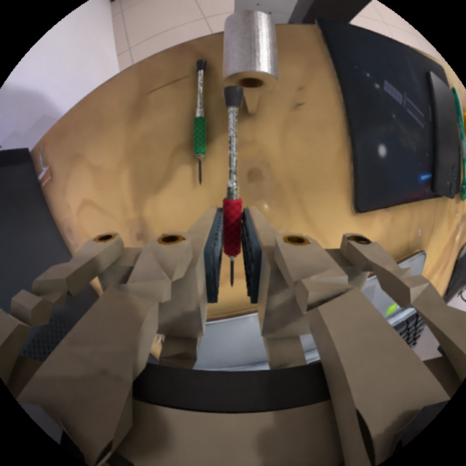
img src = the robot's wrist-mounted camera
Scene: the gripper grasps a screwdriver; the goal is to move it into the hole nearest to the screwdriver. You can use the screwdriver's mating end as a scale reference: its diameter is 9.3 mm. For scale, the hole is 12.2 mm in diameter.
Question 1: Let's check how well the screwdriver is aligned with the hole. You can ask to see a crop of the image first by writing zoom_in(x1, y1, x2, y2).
zoom_in(170, 30, 300, 160)
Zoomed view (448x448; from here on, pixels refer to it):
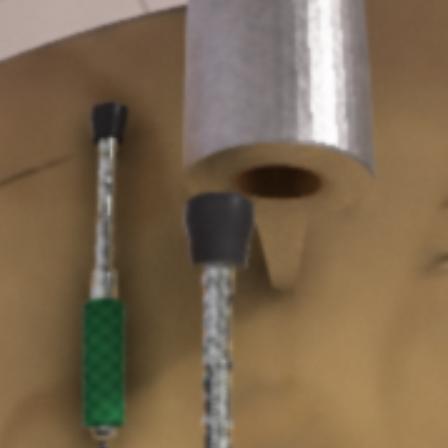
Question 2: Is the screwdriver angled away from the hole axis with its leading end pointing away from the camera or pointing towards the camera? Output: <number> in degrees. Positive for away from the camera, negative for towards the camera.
-4
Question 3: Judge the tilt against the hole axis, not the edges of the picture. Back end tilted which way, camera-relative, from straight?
Away from the camera.
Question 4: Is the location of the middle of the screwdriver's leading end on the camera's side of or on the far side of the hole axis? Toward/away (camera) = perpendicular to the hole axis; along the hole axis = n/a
Camera's side
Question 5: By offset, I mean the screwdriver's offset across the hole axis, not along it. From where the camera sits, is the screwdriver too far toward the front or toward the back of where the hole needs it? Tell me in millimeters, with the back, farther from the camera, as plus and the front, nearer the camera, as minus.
-5.6 mm
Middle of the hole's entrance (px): [279, 183]
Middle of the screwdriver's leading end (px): [219, 200]
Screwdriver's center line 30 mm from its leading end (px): [217, 409]
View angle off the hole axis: 65 degrees
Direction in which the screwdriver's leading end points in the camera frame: [0.01, -0.91, -0.41]
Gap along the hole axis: 5.6 mm
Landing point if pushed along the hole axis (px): [219, 166]
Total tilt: 4 degrees
